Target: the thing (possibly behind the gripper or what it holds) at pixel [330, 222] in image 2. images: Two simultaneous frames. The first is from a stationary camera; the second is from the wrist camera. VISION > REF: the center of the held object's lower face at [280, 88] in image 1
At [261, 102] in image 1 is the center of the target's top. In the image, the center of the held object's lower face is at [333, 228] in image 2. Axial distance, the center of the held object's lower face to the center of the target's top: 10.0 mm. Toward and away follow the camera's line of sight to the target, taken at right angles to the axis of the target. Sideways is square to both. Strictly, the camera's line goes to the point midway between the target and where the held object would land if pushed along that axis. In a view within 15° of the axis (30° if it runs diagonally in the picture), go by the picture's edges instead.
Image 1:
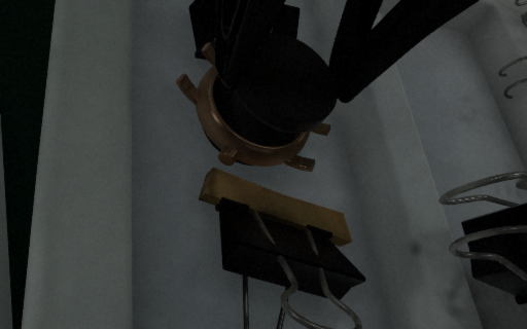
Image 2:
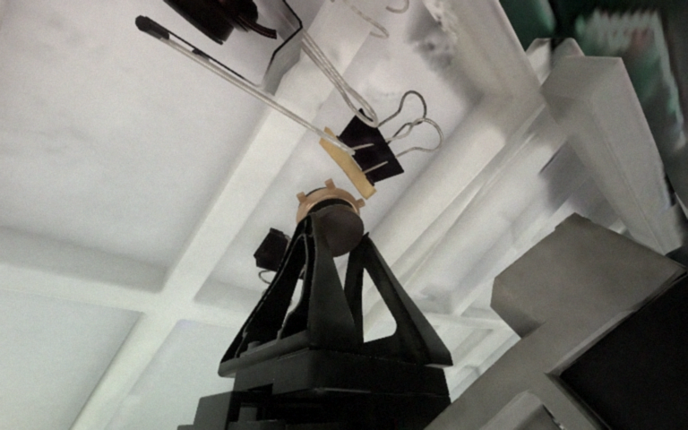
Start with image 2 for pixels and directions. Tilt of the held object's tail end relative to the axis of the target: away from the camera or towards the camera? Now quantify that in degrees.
away, 1 degree

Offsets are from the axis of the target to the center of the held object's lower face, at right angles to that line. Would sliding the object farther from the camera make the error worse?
No

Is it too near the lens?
Yes
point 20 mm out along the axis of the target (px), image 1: [288, 65]
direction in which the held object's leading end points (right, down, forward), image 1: [-0.41, 0.47, 0.78]
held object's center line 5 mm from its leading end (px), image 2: [335, 233]
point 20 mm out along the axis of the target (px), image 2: [339, 241]
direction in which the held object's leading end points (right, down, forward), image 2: [-0.30, -0.54, 0.79]
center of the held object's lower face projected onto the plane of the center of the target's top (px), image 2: [329, 219]
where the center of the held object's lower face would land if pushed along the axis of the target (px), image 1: [267, 105]
